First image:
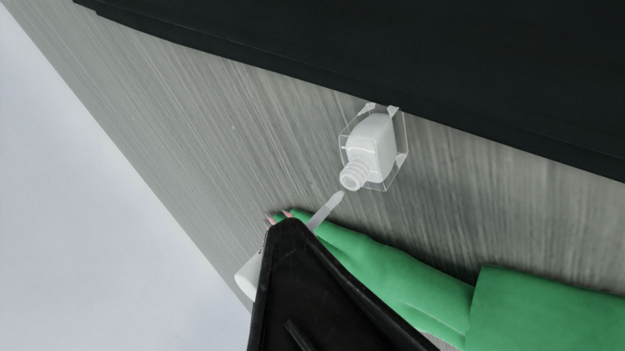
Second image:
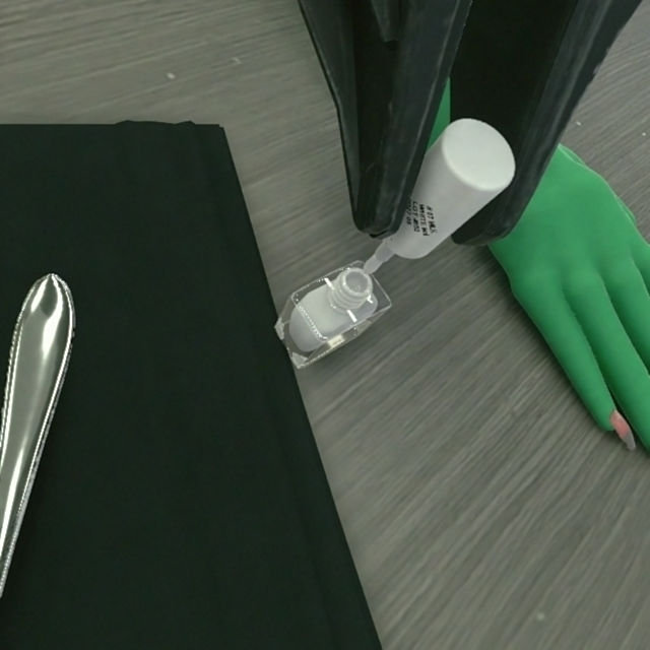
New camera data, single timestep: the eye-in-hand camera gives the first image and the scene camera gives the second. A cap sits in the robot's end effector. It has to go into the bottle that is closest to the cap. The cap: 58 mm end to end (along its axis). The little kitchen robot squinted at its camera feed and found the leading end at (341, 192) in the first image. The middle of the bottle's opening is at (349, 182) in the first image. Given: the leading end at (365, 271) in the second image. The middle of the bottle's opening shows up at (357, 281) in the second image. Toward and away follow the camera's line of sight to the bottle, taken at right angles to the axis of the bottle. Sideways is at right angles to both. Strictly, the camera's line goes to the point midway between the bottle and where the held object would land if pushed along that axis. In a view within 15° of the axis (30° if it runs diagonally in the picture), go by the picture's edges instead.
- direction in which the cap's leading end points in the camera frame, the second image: [-0.29, 0.28, 0.91]
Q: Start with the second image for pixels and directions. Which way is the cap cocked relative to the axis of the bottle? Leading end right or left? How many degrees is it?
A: left, 3 degrees
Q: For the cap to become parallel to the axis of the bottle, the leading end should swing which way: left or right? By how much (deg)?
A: right, 3 degrees
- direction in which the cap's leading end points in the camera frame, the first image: [0.61, -0.58, 0.54]
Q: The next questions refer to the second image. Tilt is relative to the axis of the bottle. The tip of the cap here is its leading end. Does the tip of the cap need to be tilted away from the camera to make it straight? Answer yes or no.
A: no
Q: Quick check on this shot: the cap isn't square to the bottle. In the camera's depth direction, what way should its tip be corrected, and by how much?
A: Toward the camera, 5°
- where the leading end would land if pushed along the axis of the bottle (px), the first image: (349, 183)
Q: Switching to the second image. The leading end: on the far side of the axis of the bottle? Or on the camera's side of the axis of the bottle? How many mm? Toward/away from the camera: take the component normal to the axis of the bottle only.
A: 0 mm
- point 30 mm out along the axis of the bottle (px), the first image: (313, 230)
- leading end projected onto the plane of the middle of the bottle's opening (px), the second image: (357, 281)
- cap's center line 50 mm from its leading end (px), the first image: (264, 276)
